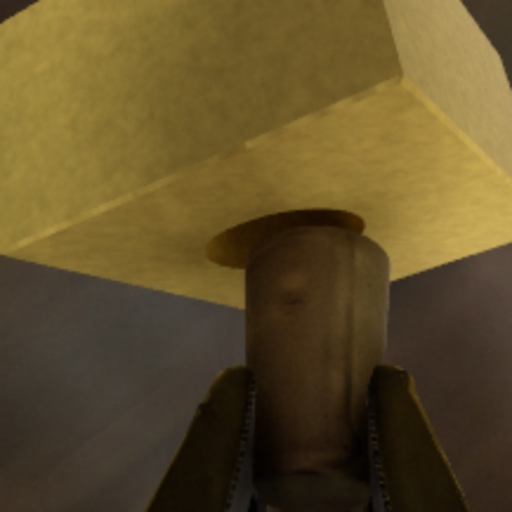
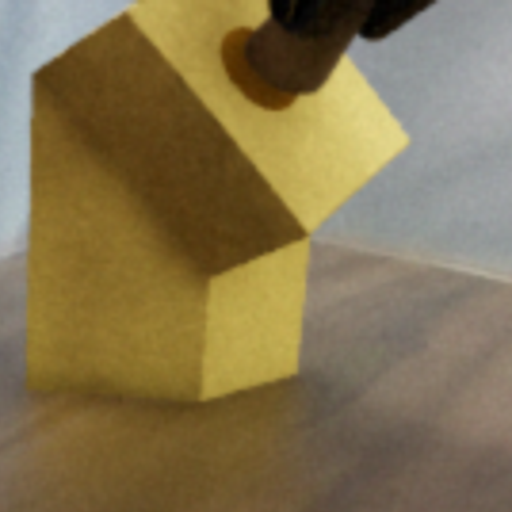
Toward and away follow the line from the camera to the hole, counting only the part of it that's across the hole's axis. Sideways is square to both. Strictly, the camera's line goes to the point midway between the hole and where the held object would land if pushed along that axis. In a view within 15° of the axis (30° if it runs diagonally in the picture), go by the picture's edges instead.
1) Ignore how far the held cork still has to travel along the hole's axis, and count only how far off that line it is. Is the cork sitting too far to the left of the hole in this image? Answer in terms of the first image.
No
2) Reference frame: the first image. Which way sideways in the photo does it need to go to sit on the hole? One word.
left
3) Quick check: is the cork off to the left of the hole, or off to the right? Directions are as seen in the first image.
It's off to the right.
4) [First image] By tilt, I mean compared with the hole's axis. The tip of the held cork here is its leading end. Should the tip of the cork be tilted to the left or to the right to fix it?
The tip should be tilted to the left.
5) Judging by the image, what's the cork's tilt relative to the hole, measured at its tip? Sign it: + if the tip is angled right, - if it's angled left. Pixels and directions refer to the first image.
11°
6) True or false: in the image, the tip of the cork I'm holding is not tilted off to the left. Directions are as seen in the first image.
True
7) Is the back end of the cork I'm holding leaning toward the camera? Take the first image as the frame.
Yes.
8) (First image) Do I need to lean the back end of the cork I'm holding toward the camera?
No.
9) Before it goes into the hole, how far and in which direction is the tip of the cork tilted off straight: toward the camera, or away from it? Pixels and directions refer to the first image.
15° away from the camera
